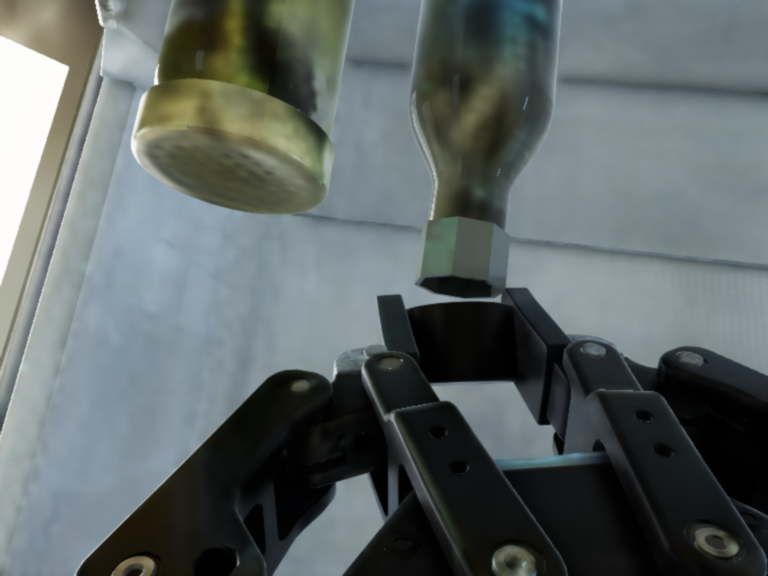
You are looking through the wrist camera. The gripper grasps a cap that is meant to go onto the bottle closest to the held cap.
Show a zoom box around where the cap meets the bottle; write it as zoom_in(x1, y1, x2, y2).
zoom_in(350, 210, 550, 410)
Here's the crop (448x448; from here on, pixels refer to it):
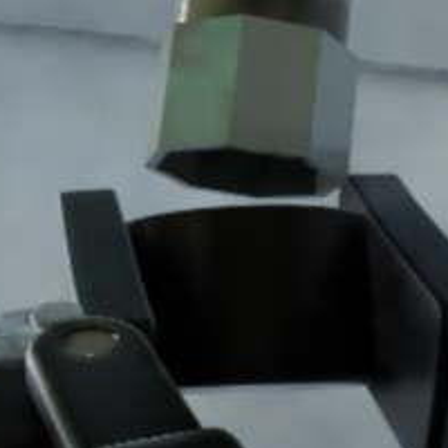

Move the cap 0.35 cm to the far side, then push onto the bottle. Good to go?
Not yet. Tilt the cap's rear end 9° left and 4° to the near side, pivoting on its leading end. Then make that move, and guide it straight on.

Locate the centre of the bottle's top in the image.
[243, 175]

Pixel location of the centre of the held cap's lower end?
[238, 223]

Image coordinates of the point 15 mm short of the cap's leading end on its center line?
[246, 347]

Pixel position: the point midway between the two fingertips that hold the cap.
[222, 256]

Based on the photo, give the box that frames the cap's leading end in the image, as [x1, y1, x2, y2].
[113, 203, 367, 241]

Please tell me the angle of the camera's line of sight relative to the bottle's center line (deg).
76

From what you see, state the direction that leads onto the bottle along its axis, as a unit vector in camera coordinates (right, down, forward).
[0.13, -0.96, 0.23]

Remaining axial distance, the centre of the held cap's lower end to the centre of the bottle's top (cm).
0.71 cm

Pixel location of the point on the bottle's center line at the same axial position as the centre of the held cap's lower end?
[237, 229]

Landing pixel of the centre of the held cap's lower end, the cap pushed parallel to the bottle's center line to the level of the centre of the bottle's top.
[245, 168]
